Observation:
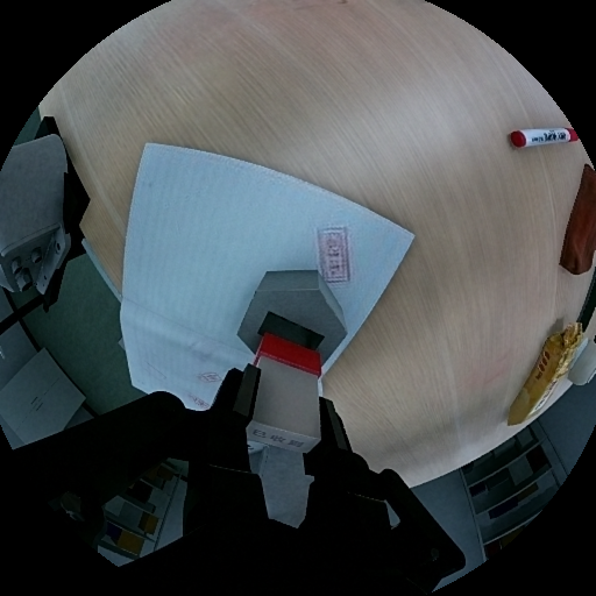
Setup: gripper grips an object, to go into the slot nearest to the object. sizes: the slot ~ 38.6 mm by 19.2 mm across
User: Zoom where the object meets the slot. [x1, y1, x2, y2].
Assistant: [180, 250, 430, 500]
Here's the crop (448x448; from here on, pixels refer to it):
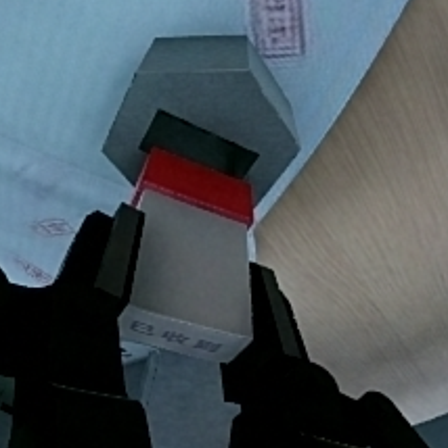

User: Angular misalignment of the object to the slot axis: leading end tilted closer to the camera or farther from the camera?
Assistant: Farther

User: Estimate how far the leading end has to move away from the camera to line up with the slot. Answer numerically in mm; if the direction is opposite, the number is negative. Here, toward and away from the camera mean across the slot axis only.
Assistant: -12.3

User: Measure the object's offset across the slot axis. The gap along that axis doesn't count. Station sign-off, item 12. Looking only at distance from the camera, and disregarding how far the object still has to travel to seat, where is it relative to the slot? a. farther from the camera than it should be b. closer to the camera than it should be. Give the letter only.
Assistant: a

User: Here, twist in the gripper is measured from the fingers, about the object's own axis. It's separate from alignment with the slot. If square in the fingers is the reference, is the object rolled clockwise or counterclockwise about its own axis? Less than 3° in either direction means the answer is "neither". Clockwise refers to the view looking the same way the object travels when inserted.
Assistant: Counterclockwise

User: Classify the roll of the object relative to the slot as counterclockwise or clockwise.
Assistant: Counterclockwise

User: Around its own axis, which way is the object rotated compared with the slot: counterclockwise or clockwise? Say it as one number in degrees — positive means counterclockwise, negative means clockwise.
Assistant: +3
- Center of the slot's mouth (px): (198, 152)
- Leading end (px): (193, 184)
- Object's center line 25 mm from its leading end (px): (187, 230)
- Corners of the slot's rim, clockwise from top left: (158, 108), (260, 154), (233, 190), (137, 149)
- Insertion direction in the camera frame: [0.06, -0.44, 0.90]
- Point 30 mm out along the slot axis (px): (189, 211)
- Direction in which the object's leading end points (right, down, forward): [0.03, -0.36, 0.93]
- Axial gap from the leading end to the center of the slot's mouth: 3.2 mm
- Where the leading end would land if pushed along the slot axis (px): (194, 179)
